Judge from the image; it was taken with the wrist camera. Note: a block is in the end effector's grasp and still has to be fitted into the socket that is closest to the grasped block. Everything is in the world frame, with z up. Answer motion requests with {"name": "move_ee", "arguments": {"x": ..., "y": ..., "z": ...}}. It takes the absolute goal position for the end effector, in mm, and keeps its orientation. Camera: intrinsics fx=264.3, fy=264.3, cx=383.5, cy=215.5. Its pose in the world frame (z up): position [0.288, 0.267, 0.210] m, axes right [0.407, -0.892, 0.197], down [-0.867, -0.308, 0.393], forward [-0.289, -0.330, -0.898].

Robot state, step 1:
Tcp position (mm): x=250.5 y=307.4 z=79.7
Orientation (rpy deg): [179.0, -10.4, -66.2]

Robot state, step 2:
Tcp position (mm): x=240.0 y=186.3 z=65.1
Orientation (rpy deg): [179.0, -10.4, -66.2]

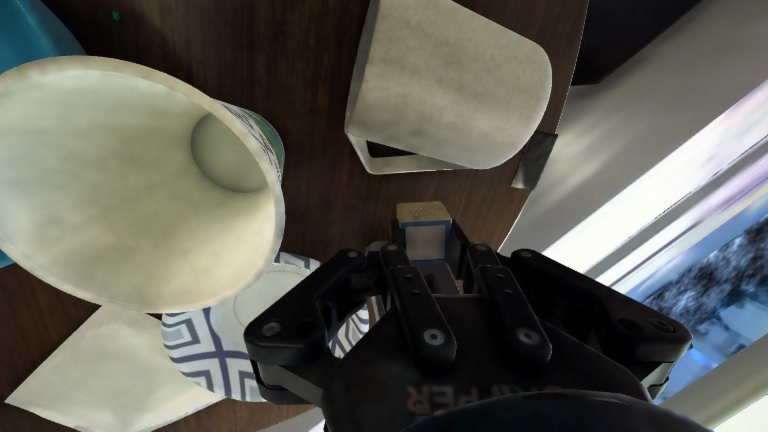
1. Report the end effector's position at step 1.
x=250.5 y=307.4 z=79.7
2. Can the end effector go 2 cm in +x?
{"name": "move_ee", "arguments": {"x": 260.0, "y": 186.3, "z": 65.1}}
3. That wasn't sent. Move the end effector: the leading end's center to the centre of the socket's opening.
{"name": "move_ee", "arguments": {"x": 213.3, "y": 179.3, "z": 76.0}}
